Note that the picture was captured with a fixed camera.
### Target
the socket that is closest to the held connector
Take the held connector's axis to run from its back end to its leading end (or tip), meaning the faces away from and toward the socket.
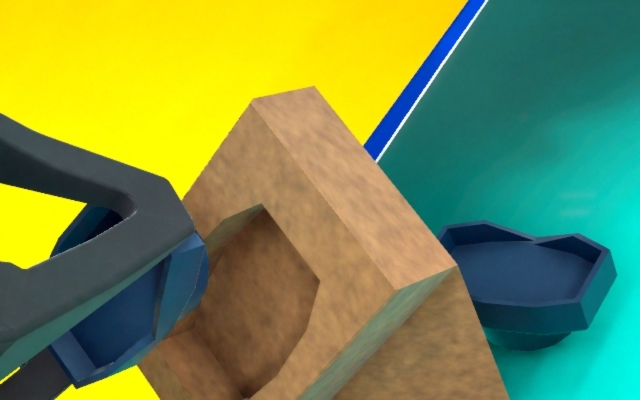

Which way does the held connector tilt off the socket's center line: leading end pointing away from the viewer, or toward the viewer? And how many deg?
0°
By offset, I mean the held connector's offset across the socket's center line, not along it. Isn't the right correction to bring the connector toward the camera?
Yes
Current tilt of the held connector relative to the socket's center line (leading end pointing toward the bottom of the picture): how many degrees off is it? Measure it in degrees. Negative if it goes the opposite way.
-2
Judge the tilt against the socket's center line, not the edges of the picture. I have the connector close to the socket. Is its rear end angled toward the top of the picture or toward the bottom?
Bottom
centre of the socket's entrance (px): [231, 314]
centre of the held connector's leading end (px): [172, 264]
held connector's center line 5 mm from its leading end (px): [157, 270]
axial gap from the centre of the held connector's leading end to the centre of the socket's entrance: 6.9 mm
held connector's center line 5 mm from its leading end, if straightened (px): [157, 269]
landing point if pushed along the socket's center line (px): [193, 257]
